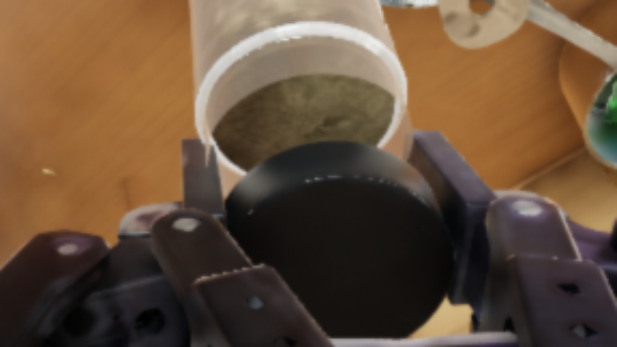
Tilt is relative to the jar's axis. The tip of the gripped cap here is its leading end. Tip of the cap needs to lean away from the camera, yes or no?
No

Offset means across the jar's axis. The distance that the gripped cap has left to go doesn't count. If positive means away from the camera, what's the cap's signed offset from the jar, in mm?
+15.7 mm

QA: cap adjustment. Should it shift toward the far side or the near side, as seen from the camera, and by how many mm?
Near side, 15.7 mm
